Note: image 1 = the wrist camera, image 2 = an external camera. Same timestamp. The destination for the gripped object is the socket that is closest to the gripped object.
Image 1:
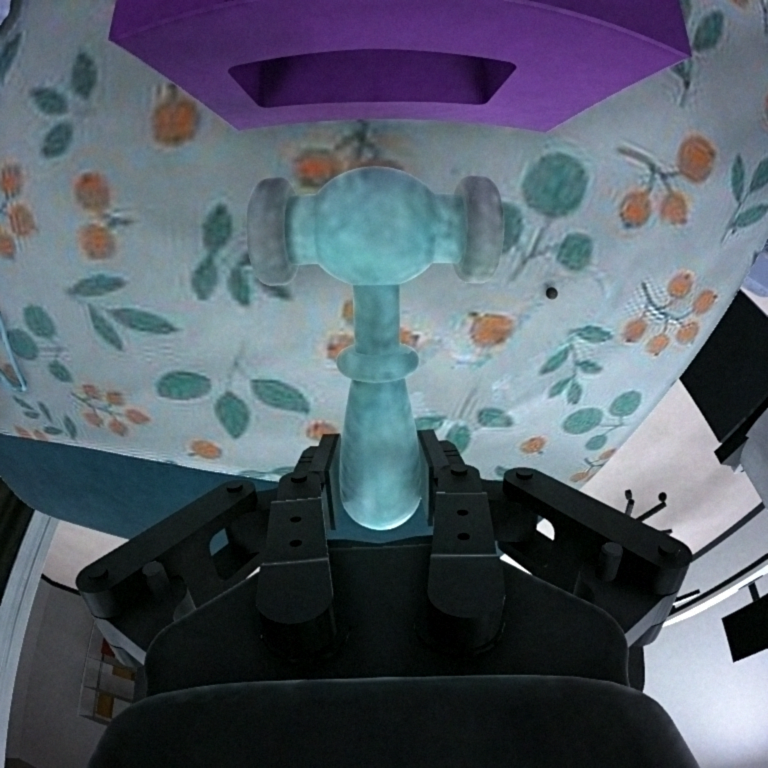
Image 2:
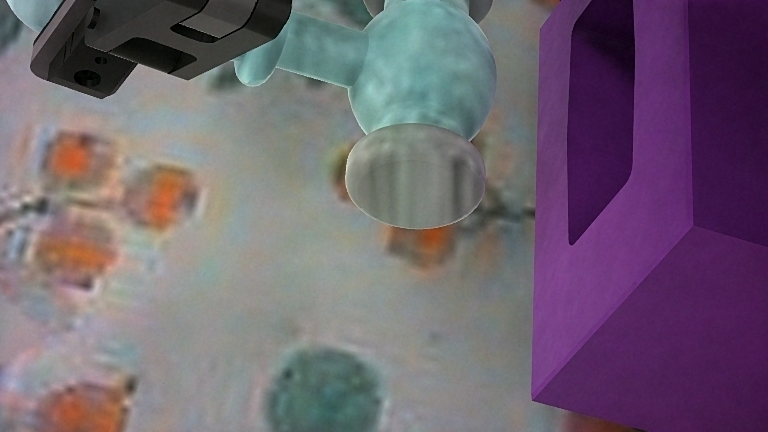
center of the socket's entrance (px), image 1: (372, 79)
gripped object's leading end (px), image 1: (374, 167)
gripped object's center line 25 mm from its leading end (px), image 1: (375, 247)
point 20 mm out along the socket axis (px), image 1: (372, 143)
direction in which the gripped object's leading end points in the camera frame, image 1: [-0.01, -0.94, -0.34]
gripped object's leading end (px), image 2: (489, 100)
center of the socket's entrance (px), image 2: (600, 97)
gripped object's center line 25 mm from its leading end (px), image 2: (398, 72)
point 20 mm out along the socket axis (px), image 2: (528, 75)
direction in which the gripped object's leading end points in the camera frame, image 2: [0.92, 0.26, 0.28]
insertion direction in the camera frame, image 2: [0.93, 0.26, 0.27]
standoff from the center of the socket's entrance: 25 mm
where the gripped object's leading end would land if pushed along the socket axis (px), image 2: (577, 126)
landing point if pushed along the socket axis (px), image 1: (373, 95)
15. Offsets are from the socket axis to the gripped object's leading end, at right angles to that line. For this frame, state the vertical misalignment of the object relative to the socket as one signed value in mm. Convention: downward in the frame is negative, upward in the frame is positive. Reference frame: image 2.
-9 mm
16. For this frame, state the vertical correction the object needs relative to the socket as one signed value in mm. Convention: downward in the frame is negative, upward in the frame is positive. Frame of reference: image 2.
+9 mm
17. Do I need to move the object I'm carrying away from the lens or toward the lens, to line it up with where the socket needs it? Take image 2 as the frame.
I need to move it toward the lens.
